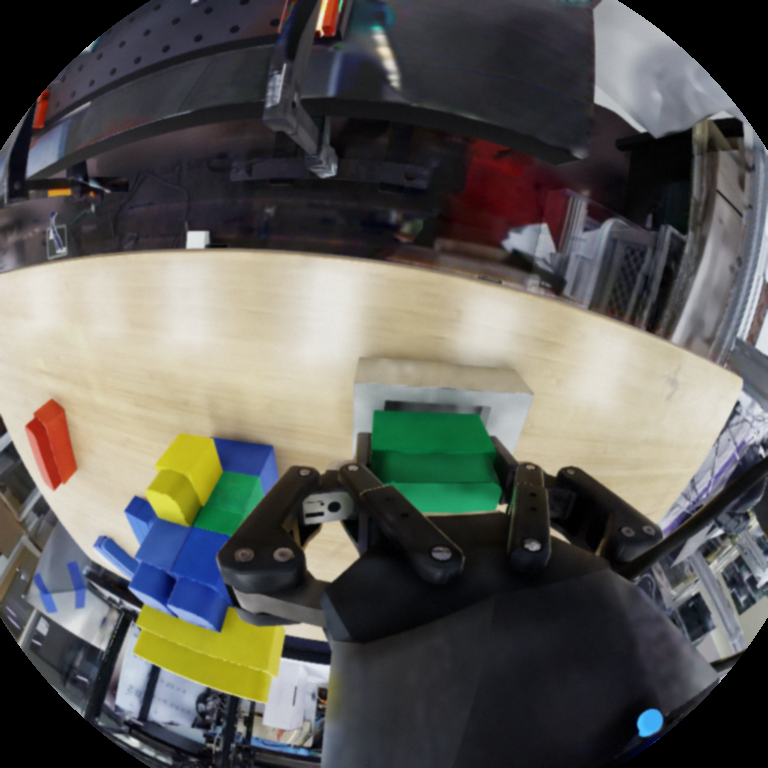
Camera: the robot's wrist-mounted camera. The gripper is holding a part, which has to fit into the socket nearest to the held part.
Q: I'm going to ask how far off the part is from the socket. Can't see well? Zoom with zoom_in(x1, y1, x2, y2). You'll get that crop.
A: zoom_in(300, 290, 550, 540)
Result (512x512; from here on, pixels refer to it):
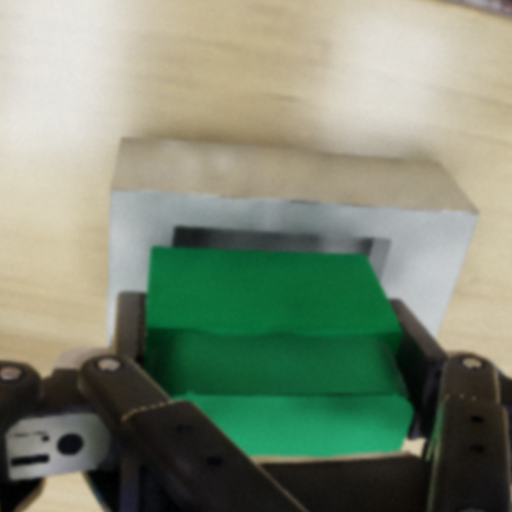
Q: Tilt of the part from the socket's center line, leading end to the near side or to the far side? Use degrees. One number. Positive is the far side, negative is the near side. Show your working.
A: Leading end at (255, 295)
50 mm back along its center line: (277, 415)
If it were straight, that would be at (275, 422)
The difference has a component of 7.0 px to the near side
At about 2.78 px/mm, that's 7.0 / 2.78 = 2.5 mm
Its tail end leans asin(2.5 / 50) = 3° that way, so its leading end points to the far side
Answer: 3
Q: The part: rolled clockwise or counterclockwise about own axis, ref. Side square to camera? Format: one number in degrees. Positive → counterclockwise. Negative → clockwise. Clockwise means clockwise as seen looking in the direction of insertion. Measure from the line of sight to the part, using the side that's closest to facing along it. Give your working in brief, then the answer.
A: Across its leading end, its midline runs from (148, 291) to (357, 298)
Square to the camera, that would run from (151, 315) to (358, 274)
So it's rolled about 15° clockwise
Answer: -15
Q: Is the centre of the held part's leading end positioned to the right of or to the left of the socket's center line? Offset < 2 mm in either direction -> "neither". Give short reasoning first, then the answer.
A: Leading end at (255, 295), socket at (277, 280)
Gap along the axis ≈ 6.9 mm
Pushed straight in, it lands at (253, 282)
Its miss has a component of 24.6 px left
Scale that way ≈ 3.28 px/mm
Offset = 24.6 / 3.28 = 7.5 mm
Answer: left
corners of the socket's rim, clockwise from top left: (173, 225), (392, 238), (366, 326), (165, 318)
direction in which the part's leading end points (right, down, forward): [0.01, -0.42, 0.91]
